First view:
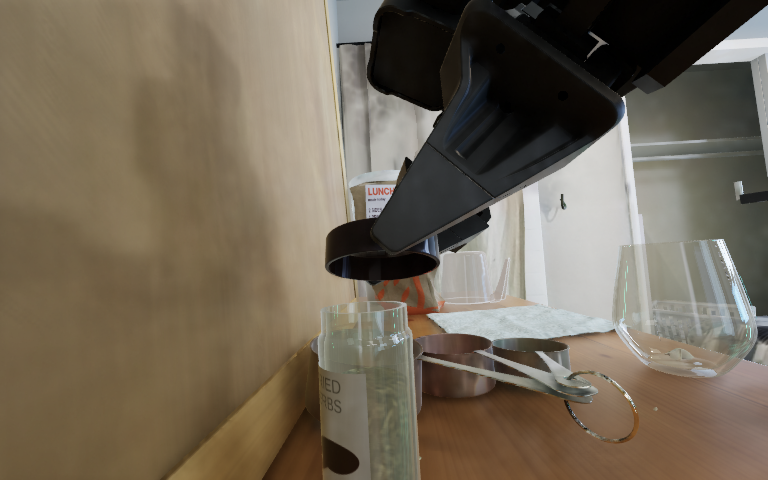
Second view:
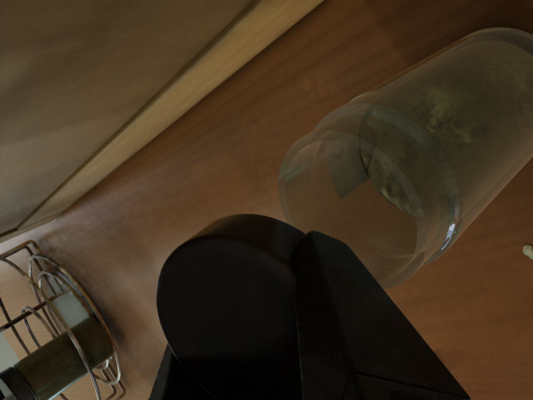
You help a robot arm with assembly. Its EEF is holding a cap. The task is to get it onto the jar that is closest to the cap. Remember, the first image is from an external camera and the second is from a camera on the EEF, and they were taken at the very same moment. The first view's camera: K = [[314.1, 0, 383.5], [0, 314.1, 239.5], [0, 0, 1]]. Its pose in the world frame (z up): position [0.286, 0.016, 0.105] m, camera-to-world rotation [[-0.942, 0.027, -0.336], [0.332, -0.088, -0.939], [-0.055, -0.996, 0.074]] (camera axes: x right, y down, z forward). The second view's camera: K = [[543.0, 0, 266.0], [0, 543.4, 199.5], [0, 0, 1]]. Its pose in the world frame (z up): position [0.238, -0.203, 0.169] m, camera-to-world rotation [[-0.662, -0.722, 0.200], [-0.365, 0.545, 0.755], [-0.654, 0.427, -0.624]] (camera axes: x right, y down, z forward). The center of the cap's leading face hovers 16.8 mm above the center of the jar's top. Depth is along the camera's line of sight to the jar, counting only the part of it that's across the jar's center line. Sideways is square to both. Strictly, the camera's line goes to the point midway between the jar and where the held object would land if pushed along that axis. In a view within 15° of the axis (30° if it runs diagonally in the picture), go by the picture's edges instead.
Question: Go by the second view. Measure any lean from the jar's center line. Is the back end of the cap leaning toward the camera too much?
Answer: Yes
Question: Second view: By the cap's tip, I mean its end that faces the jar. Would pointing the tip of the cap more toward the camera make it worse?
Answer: No
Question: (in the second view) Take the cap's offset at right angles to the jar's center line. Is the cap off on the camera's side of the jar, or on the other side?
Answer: the other side
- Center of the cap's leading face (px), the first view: [382, 268]
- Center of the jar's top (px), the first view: [364, 306]
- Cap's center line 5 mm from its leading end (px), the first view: [382, 255]
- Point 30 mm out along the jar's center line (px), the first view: [360, 239]
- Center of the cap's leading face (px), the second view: [265, 304]
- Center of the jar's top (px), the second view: [345, 213]
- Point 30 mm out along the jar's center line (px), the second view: [252, 287]
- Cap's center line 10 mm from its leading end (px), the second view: [243, 328]
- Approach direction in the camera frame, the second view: [0.65, -0.43, 0.62]
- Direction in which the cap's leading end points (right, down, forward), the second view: [0.46, -0.35, 0.82]
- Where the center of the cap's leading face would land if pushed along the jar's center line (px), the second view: [310, 266]
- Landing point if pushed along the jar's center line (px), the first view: [385, 312]
